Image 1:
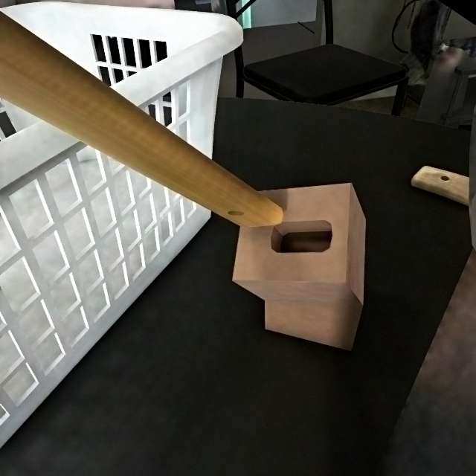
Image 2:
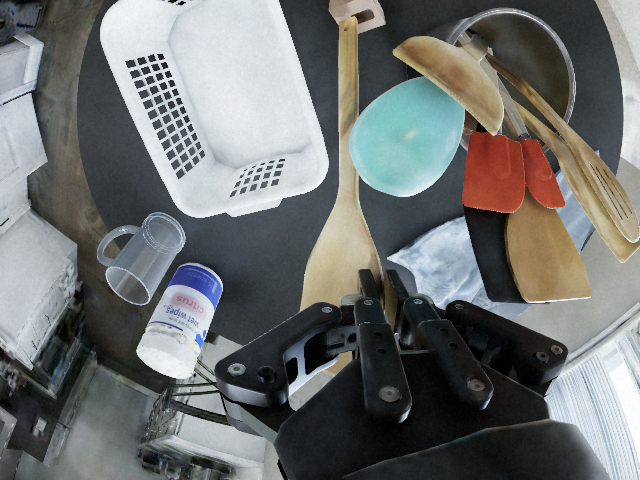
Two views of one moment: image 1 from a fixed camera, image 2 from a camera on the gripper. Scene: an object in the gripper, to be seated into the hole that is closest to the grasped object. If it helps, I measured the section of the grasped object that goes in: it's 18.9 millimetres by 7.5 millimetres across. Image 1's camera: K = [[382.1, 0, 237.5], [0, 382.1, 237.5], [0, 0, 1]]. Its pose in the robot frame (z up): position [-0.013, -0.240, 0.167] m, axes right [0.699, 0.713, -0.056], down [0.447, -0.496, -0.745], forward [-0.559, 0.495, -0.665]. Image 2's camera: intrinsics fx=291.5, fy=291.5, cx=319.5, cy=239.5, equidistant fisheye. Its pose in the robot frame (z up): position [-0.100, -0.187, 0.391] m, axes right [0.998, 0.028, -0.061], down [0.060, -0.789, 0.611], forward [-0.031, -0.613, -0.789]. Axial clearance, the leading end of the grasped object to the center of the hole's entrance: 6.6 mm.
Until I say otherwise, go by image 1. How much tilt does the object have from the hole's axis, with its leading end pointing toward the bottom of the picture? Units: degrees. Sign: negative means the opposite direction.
-7

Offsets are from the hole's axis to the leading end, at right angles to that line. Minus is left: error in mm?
-12.7 mm

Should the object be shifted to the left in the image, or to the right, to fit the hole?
It should be shifted to the right.

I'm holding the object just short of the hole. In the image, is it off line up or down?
up

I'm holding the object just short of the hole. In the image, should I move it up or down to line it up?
down

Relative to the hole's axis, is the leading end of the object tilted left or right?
right

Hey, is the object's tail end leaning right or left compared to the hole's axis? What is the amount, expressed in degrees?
5 degrees left

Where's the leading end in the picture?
(262, 218)

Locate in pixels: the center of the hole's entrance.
(300, 236)

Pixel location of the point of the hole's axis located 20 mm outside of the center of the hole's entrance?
(283, 215)

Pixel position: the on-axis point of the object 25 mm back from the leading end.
(229, 198)

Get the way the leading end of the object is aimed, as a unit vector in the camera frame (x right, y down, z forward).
[0.50, 0.24, 0.83]

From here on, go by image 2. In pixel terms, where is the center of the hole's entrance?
(362, 16)

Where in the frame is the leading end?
(348, 20)

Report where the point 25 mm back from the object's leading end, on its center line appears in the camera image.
(348, 34)

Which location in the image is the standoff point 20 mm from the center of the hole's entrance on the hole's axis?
(363, 25)

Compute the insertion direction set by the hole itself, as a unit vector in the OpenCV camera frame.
[0.07, -0.94, 0.34]

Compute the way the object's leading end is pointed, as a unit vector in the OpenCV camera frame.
[0.06, -0.98, 0.20]

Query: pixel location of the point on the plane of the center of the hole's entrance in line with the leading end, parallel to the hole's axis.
(348, 17)

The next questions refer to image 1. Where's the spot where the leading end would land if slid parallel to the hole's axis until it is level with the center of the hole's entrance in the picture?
(268, 225)
